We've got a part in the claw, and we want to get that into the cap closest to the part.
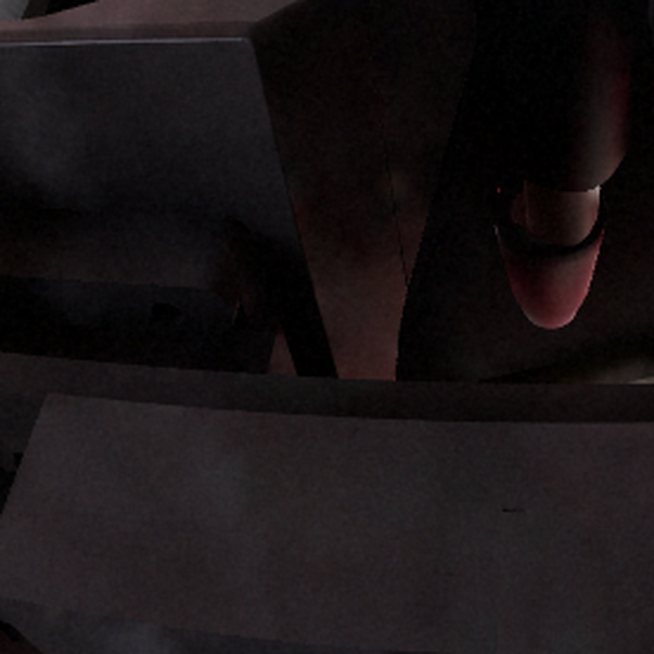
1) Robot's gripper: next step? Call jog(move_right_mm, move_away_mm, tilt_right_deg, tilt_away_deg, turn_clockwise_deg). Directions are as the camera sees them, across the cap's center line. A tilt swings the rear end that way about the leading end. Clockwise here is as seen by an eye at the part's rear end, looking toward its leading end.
jog(-2.1, 3.1, 1, -5, 0)
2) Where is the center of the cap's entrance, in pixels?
(549, 209)
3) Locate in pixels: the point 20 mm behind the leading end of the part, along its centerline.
(562, 138)
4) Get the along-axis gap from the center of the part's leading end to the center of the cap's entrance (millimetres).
1.3
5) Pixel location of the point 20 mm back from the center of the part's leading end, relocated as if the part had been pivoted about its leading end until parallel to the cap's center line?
(564, 147)
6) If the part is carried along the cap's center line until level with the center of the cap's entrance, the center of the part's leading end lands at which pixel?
(562, 224)
